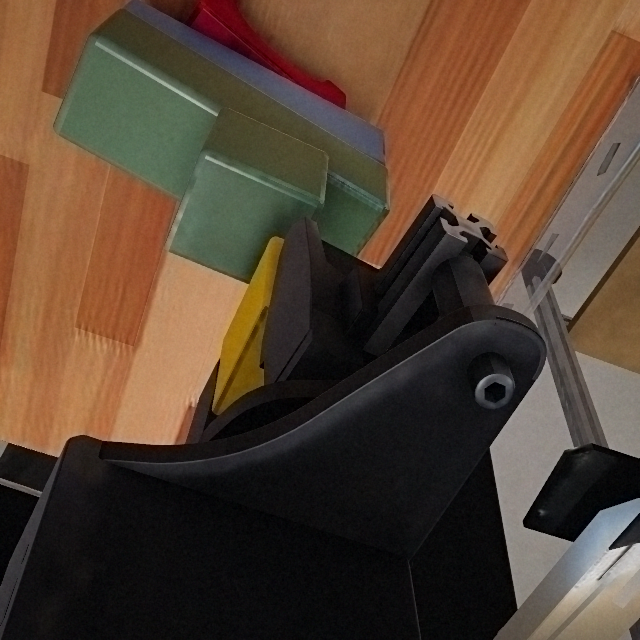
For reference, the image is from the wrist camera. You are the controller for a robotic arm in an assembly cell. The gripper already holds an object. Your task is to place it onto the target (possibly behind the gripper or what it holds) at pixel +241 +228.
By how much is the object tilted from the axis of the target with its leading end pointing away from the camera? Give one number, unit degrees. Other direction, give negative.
1
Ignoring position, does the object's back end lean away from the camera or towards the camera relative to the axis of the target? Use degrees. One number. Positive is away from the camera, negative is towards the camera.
-1
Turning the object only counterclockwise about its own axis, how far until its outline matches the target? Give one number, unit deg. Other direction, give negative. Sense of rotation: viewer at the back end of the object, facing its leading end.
0
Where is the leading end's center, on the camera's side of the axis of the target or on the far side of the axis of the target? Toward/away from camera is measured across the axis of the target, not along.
Far side
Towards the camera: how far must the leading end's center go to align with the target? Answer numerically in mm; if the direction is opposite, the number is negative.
6.0
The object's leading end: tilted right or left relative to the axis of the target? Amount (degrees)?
3° left
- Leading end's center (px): [309, 312]
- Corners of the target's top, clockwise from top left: [199, 148], [326, 204], [277, 299], [160, 251]
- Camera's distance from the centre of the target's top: 17.3 cm
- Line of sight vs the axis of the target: 30°
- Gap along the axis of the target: 18.7 mm
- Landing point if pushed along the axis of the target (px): [315, 267]
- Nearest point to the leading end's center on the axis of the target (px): [228, 271]
